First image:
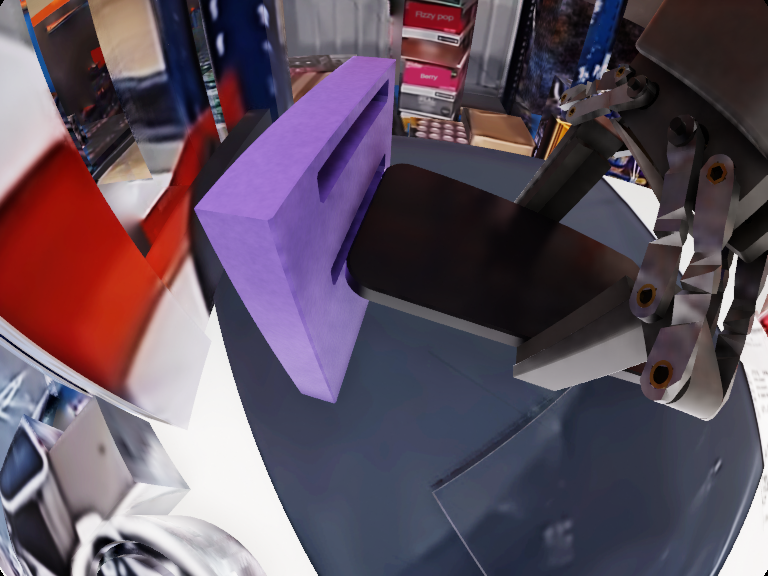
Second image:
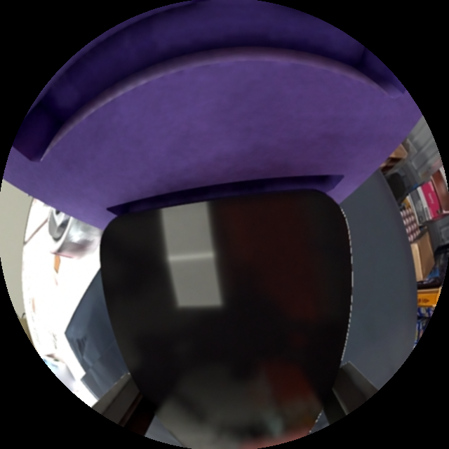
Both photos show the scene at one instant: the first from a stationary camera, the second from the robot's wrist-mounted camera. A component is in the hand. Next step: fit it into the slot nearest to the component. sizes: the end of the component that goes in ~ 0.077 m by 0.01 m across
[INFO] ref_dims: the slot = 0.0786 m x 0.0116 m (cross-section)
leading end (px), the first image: (367,212)
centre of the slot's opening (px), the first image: (363,208)
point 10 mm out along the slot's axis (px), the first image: (385,213)
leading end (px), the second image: (209,202)
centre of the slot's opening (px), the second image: (219,194)
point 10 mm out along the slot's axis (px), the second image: (223,228)
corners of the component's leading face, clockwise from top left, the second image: (109,215), (324,186), (311,196), (127,220)
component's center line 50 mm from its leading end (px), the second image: (227,363)
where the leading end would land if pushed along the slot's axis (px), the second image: (208,194)
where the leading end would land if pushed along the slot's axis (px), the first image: (361,211)

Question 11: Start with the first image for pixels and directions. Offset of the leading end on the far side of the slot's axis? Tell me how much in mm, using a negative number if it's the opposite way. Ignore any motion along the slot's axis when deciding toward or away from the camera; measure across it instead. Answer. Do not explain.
-3

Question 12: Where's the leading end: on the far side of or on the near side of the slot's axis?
near side

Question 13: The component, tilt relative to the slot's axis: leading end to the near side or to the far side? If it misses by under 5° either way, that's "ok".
near side

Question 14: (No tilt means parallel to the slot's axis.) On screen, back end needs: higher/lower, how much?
Higher, 7°

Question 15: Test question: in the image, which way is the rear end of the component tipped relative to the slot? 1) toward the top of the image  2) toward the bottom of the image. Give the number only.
2

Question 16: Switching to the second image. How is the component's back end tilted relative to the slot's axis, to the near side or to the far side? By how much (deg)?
far side, 9°

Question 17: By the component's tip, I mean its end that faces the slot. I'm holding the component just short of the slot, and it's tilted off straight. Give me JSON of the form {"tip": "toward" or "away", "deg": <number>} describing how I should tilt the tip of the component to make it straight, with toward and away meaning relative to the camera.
{"tip": "away", "deg": 9}

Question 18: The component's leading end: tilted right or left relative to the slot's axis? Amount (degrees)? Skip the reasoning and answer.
left, 1°
